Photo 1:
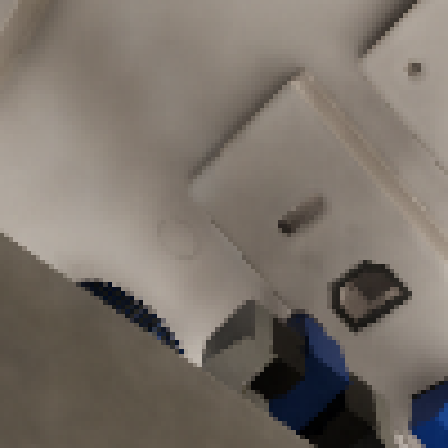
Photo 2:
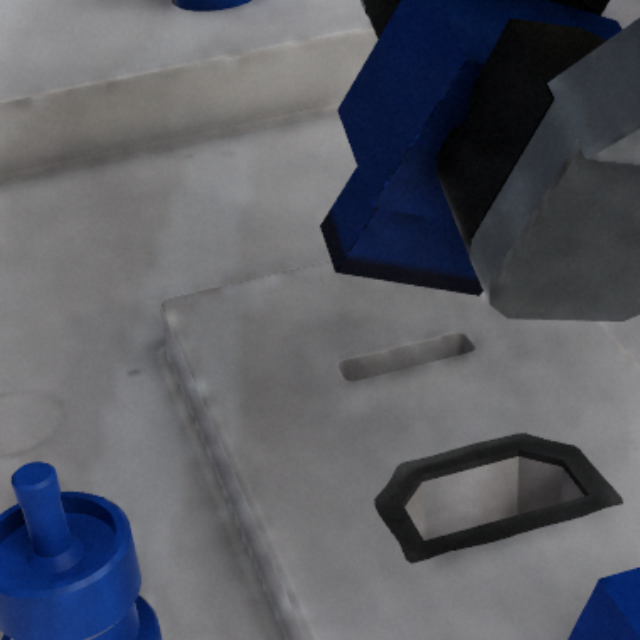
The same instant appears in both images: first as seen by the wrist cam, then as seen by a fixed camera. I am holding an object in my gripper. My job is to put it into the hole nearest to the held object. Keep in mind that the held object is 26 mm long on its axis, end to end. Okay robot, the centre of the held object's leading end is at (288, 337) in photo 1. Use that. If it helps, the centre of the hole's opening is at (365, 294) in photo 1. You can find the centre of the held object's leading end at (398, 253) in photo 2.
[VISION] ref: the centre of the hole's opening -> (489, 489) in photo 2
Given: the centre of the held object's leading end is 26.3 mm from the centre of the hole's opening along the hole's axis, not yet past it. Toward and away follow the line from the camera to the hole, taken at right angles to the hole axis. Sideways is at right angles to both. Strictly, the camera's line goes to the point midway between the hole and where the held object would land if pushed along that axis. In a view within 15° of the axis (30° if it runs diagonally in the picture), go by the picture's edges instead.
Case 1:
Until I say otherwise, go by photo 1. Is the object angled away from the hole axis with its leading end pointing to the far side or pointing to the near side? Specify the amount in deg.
22 degrees to the far side

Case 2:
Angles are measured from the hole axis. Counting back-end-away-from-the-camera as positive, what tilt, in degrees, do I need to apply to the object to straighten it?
22 degrees

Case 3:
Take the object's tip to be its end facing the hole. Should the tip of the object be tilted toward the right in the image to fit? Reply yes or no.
yes

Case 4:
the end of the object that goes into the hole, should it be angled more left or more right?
right
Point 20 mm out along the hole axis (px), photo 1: (333, 334)
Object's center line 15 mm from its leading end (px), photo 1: (293, 371)
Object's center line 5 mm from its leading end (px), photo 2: (424, 217)
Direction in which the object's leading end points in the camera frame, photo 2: [-0.43, 0.58, 0.69]
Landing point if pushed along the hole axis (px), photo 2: (409, 466)
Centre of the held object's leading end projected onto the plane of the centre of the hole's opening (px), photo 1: (332, 285)
